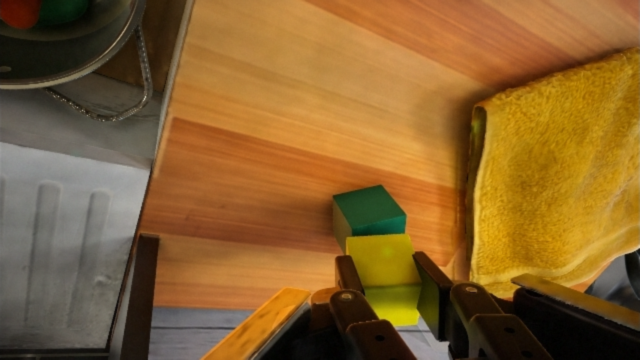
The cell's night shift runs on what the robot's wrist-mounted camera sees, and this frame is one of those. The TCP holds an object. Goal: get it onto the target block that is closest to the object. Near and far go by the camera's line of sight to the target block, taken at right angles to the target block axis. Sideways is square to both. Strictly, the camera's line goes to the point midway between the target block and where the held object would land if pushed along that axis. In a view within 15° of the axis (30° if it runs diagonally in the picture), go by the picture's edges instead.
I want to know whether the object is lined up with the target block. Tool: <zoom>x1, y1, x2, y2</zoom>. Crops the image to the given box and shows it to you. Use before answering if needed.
<zoom>300, 180, 450, 330</zoom>
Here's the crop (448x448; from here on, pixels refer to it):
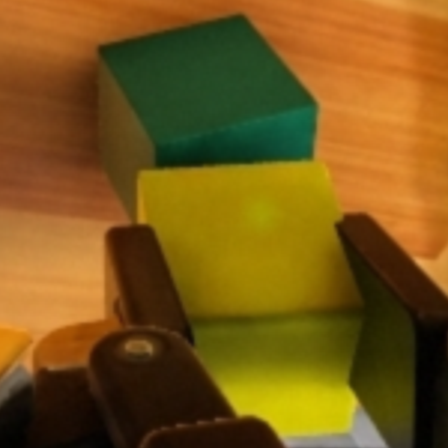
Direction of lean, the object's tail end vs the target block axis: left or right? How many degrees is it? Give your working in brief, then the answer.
Leading end at (225, 227)
20 mm back along its center line: (249, 328)
If it were straight, that would be at (282, 319)
The difference has a component of 32.7 px left
At about 6.69 px/mm, that's 32.7 / 6.69 = 4.9 mm
Its tail end leans asin(4.9 / 20) = 14° that way, so its leading end points right
Final answer: 14 deg left
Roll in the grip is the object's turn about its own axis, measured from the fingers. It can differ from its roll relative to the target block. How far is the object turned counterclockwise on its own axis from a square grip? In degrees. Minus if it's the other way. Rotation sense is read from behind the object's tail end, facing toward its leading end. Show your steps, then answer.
Across its leading end, its midline runs from (137, 233) to (314, 222)
Square in the fingers, that would run from (137, 231) to (313, 224)
So it's rolled about 2° counterclockwise
Final answer: 2
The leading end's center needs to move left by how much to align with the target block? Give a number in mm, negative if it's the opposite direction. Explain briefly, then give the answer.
Leading end at (225, 227), target block at (236, 190)
Gap along the axis ≈ 6.2 mm
Pushed straight on, it lands at (210, 202)
Its miss has a component of 28.7 px left
Scale that way ≈ 5.93 px/mm
Offset = 28.7 / 5.93 = 4.8 mm
Final answer: -4.8
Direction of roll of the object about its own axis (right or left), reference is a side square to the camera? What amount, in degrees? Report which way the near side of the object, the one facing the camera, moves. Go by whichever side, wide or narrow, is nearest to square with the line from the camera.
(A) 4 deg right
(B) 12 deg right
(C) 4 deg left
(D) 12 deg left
B
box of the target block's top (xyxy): [154, 103, 322, 273]
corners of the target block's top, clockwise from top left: (155, 144), (322, 103), (307, 230), (154, 273)
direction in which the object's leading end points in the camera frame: [-0.05, -0.58, 0.81]
